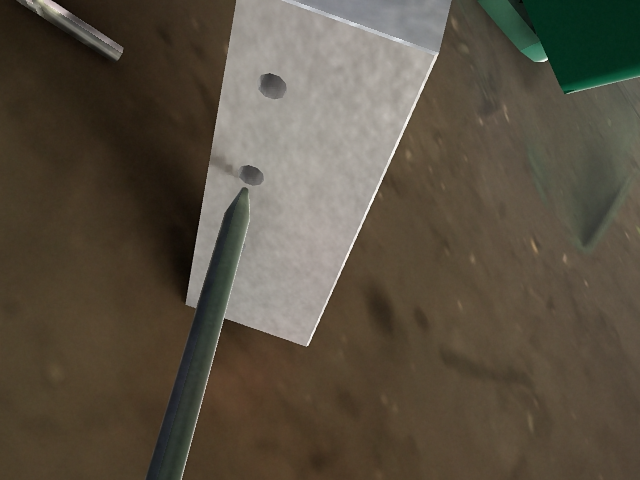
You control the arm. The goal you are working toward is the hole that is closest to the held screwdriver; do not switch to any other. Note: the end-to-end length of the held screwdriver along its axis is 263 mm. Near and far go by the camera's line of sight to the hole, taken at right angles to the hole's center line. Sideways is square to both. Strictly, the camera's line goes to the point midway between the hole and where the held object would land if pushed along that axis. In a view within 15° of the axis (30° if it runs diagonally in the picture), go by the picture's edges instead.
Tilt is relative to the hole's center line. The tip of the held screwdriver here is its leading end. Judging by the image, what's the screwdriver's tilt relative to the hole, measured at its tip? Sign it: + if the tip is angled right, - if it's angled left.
-6°
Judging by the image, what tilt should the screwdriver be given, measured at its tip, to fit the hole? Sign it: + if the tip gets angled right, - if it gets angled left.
6°
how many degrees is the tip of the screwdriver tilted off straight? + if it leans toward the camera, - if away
-5°
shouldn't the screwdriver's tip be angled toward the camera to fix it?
yes
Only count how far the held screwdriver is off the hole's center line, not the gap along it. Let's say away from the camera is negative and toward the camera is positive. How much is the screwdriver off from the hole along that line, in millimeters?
-2.5 mm
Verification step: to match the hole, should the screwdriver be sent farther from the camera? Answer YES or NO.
NO
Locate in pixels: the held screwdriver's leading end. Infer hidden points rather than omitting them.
(244,190)
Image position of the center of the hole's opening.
(250,175)
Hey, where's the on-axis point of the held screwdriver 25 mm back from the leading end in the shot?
(222,267)
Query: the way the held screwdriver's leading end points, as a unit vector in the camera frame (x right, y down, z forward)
[0.12, -0.71, 0.69]
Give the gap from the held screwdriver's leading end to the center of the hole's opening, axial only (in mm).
2.9
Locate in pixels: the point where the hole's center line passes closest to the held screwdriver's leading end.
(247,183)
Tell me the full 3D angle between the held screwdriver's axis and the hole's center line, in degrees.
8
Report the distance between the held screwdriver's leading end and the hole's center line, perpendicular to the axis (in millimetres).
2.5
